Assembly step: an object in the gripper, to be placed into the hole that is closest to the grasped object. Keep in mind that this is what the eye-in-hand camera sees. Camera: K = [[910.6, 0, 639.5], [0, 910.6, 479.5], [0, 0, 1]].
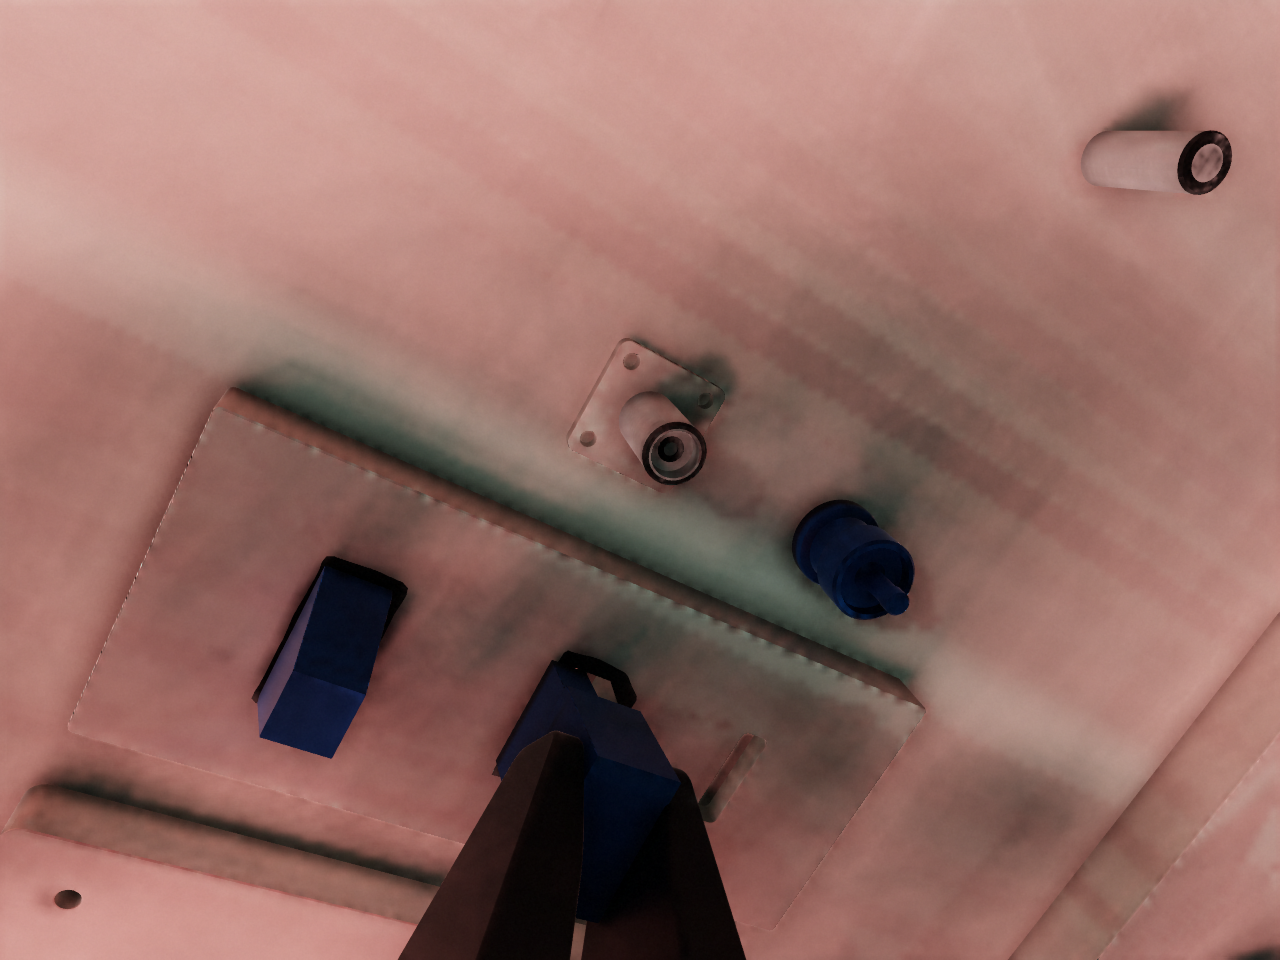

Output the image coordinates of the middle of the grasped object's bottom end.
(549, 719)
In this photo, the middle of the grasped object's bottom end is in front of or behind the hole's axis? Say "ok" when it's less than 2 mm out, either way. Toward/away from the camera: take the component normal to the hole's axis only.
in front
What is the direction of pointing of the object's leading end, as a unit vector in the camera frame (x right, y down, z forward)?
[-0.30, -0.30, 0.90]
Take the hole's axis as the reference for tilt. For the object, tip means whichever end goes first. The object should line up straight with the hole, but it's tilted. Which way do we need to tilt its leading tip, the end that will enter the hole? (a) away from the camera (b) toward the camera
b
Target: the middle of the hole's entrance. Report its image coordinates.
(571, 727)
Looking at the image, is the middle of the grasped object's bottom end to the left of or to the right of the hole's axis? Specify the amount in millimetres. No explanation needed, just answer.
2.8 mm left
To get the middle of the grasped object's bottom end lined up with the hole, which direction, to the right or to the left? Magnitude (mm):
2.8 mm right
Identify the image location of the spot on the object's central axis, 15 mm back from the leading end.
(574, 781)
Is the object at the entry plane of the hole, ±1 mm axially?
yes
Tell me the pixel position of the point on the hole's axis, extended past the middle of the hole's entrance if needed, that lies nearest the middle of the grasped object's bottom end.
(572, 731)
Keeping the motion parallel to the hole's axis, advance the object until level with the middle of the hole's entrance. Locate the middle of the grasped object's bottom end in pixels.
(549, 715)
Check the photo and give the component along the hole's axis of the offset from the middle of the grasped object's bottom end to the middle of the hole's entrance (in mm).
1.0
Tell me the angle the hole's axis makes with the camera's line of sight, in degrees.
37
